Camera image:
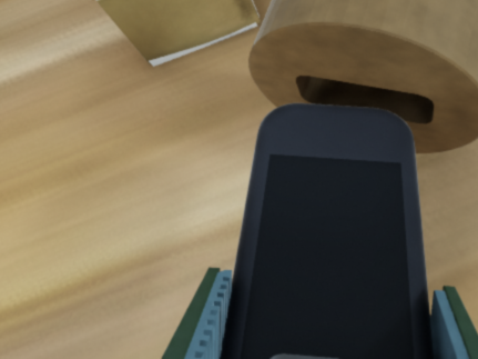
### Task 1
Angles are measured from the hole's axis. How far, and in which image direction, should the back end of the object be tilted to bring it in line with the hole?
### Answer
11° to the left

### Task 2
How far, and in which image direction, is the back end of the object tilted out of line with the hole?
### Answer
11° to the right

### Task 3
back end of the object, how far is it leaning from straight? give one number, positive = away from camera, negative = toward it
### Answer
-17°

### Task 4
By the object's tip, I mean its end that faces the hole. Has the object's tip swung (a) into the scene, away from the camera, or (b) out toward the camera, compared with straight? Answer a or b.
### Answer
a

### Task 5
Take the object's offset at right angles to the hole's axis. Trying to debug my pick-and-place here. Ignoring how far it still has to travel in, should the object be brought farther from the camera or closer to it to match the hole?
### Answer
Farther

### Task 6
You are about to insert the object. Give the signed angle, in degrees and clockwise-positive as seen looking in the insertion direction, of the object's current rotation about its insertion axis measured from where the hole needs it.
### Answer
+8°

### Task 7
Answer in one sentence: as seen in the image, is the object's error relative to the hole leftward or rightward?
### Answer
Its error is leftward.

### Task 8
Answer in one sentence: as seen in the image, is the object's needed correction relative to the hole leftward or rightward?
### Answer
Its needed correction is rightward.

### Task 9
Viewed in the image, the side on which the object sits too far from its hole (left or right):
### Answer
Left
